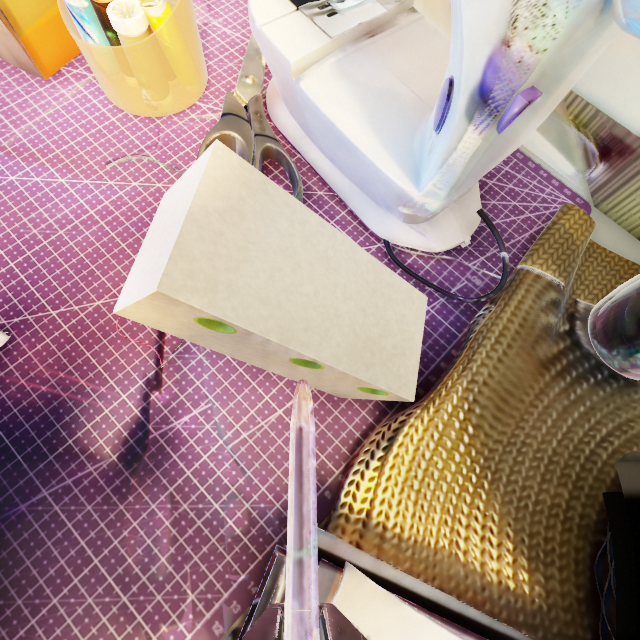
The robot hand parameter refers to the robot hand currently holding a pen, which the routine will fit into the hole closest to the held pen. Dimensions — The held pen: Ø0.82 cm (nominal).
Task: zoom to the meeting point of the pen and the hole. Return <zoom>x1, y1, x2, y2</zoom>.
<zoom>240, 330, 370, 460</zoom>
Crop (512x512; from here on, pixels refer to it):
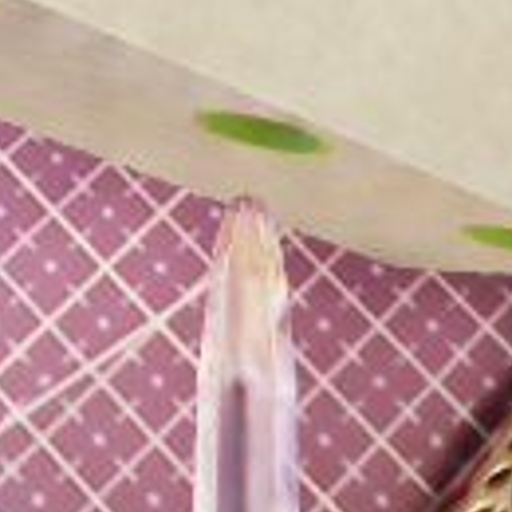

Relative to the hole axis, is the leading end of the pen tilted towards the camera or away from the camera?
Away

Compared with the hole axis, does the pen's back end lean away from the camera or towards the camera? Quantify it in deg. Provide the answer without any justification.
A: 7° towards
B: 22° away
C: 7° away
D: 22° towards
D
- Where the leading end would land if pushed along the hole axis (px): (262, 133)

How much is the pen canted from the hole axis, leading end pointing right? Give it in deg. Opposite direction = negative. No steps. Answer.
-11

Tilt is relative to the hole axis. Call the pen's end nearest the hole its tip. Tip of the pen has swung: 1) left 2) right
1
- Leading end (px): (247, 194)
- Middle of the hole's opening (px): (262, 133)
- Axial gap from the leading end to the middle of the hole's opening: 6 mm
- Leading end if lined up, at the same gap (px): (248, 194)
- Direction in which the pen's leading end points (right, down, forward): [-0.03, -0.76, 0.65]
